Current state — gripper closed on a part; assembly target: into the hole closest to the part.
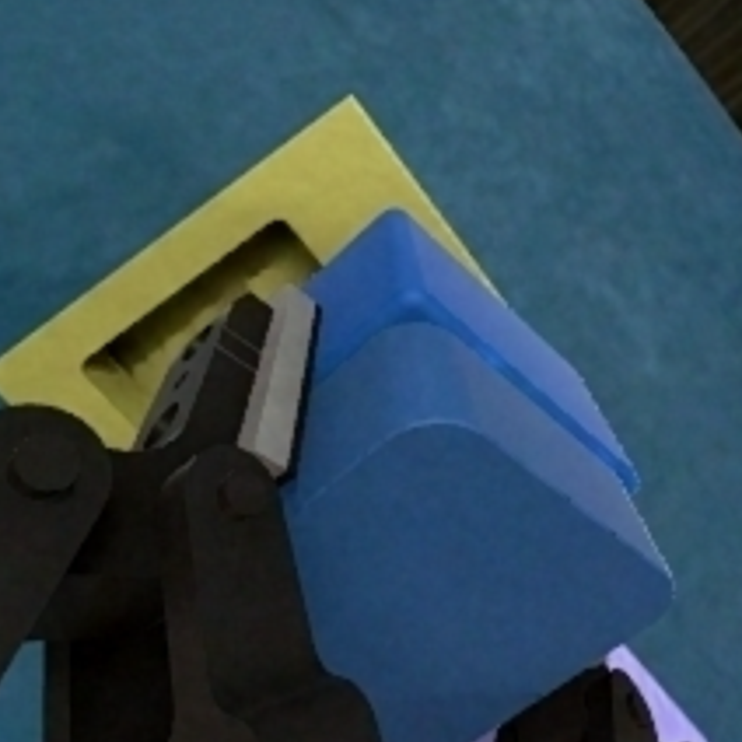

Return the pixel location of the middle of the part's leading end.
(391, 389)
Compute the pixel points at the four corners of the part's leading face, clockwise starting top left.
(175, 403), (394, 199), (583, 376), (388, 529)
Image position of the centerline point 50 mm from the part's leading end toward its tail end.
(420, 616)
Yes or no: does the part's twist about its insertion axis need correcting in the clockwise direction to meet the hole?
Yes
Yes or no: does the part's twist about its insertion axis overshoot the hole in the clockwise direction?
No
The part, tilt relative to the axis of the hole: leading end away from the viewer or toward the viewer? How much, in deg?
toward, 14°
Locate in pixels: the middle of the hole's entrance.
(261, 385)
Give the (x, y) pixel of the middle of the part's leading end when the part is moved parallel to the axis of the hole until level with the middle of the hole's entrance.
(389, 344)
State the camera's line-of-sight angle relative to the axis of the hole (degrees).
26°
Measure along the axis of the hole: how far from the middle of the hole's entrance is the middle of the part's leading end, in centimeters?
2.77 cm
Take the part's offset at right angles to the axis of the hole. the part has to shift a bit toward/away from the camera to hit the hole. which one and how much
away, 18.4 mm
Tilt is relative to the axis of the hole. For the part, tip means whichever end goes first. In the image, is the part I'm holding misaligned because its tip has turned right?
No
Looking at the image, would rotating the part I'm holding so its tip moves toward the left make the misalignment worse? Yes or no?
Yes
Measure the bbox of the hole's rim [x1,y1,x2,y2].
[75, 213, 434, 541]
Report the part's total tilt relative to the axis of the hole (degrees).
15°
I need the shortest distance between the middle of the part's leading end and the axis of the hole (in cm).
3.56 cm
